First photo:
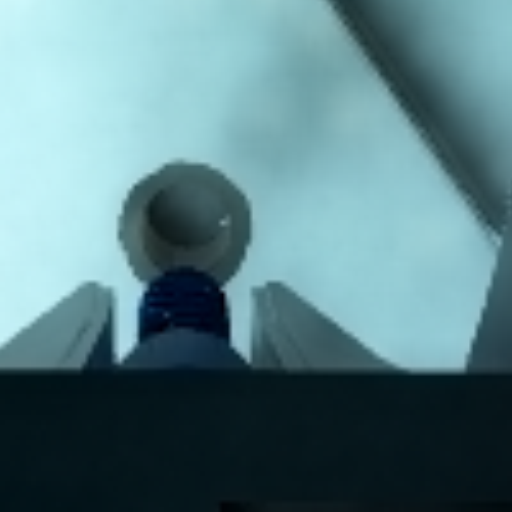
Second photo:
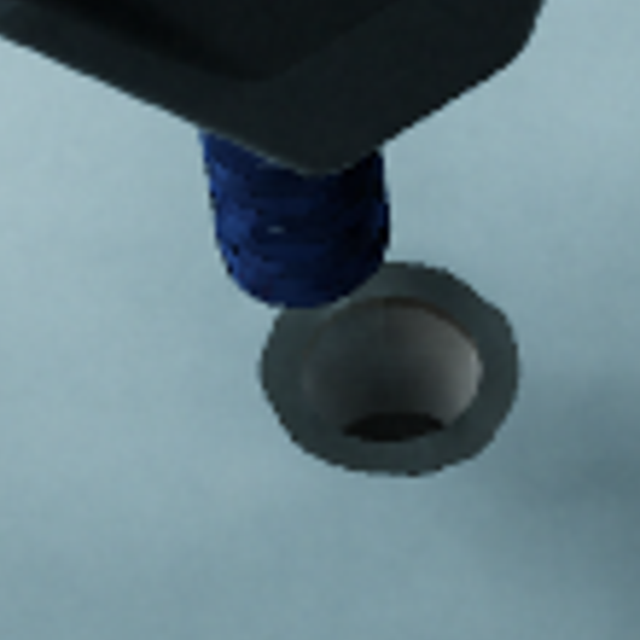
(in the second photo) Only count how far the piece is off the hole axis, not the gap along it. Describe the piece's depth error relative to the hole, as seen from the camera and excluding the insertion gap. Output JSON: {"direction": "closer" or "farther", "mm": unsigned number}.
{"direction": "closer", "mm": 0.9}
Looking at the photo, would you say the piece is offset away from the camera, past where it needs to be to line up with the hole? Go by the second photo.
No
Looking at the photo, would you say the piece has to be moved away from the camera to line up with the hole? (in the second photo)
Yes
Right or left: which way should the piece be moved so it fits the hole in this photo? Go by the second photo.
right
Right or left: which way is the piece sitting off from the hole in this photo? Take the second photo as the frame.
left
